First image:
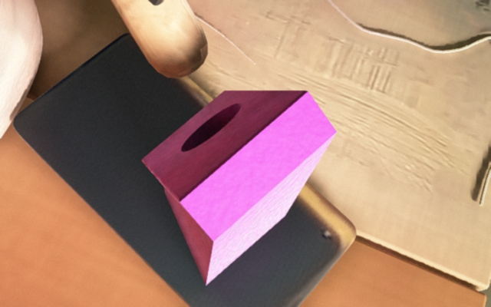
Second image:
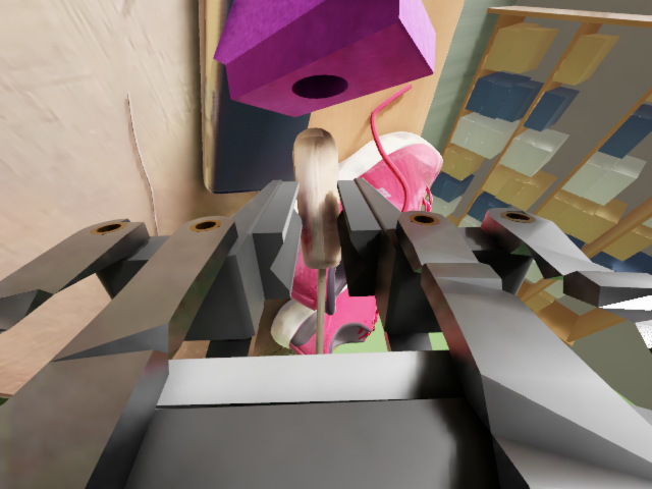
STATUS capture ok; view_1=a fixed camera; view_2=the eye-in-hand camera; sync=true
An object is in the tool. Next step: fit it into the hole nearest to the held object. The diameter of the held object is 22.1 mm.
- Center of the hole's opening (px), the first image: [210, 127]
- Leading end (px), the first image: [191, 71]
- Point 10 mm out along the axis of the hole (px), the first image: [193, 105]
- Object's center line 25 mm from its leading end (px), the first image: [153, 8]
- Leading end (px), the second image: [313, 130]
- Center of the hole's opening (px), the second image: [320, 88]
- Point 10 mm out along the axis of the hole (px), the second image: [321, 110]
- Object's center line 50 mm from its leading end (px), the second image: [320, 232]
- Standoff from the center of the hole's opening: 20.0 mm
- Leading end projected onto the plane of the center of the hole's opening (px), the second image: [310, 84]
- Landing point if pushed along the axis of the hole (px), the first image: [225, 114]
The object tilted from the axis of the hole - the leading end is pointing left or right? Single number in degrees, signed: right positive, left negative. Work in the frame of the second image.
0
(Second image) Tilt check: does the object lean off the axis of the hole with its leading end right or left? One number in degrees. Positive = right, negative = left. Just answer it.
0
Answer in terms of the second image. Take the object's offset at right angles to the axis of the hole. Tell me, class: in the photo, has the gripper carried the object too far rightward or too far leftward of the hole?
It has carried it too far leftward.
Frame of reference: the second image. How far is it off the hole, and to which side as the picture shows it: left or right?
4.5 mm to the left
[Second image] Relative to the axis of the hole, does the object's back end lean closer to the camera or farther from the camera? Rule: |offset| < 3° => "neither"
Closer
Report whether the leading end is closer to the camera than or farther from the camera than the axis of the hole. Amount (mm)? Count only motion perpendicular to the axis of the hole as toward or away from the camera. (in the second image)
Closer, 5.5 mm
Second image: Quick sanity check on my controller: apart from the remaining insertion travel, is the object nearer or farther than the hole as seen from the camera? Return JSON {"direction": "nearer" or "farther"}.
{"direction": "nearer"}
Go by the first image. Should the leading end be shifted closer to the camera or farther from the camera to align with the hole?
Closer
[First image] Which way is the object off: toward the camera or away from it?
Away from the camera, 1.5 mm.
